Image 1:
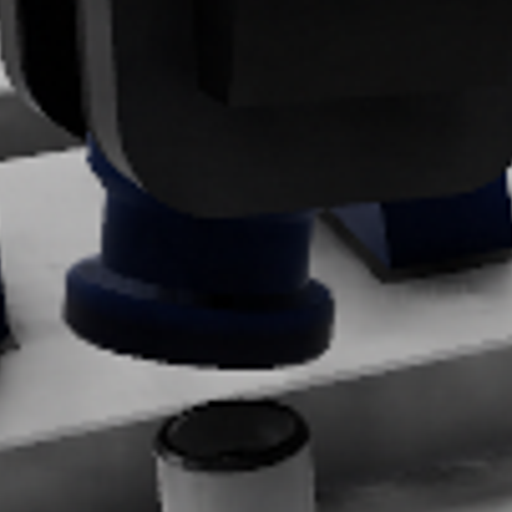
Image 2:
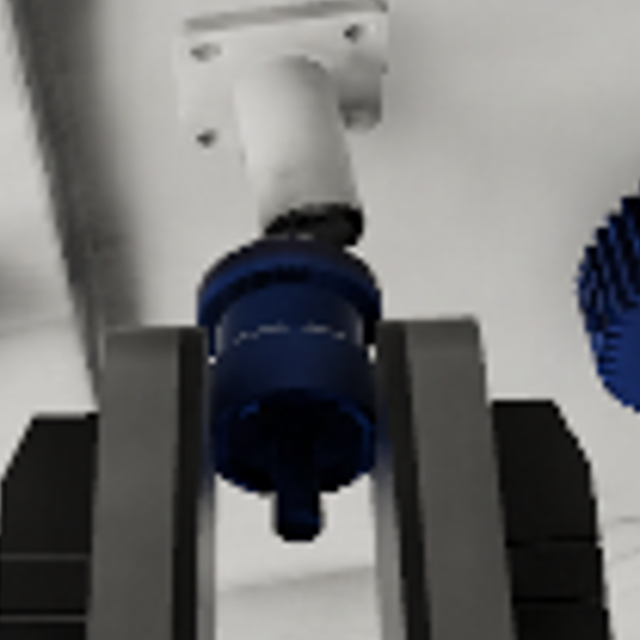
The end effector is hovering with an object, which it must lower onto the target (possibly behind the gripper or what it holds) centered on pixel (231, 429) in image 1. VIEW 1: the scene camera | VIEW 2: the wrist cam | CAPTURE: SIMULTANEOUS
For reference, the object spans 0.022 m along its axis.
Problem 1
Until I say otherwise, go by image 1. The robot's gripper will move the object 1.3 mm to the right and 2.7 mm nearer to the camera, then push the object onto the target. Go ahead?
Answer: No. Swing the object's tail end 11° to the left and 11° nearer to the camera, pivoting on its leading end. Then make that move, and guide it straight on.
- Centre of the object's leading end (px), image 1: (197, 337)
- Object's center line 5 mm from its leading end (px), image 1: (206, 248)
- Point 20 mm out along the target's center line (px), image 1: (197, 82)
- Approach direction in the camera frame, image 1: [-0.02, 0.89, 0.46]
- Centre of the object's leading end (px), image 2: (287, 295)
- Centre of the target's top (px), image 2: (314, 238)
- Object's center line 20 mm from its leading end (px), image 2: (297, 508)
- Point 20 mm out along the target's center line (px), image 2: (362, 469)
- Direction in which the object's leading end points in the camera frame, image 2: [-0.01, -0.78, 0.62]
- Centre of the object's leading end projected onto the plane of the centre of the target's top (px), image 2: (278, 247)
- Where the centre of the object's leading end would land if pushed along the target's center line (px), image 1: (205, 410)
